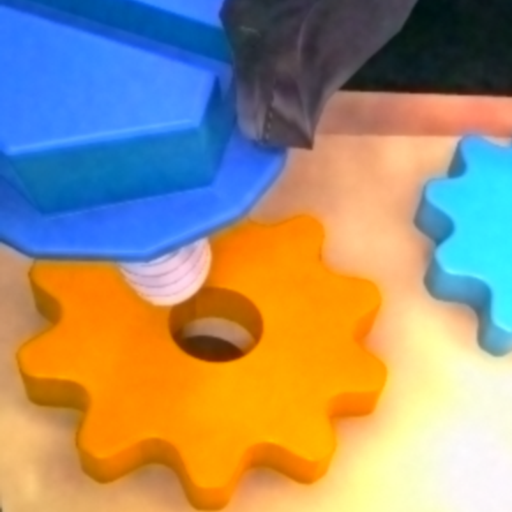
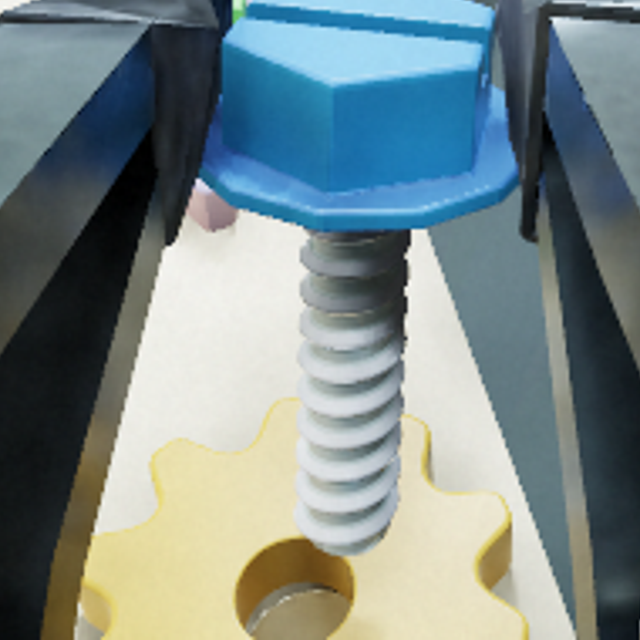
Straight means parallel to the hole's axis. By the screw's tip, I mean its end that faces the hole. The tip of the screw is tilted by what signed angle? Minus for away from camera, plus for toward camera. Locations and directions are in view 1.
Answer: -15°
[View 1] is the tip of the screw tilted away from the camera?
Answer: yes
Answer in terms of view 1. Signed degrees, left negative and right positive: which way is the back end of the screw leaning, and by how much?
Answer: -6°
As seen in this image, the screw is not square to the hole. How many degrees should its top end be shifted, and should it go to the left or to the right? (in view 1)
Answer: 6 degrees, to the right
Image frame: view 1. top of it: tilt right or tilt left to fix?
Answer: right
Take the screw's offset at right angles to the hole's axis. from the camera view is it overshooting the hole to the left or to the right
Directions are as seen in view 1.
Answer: to the left
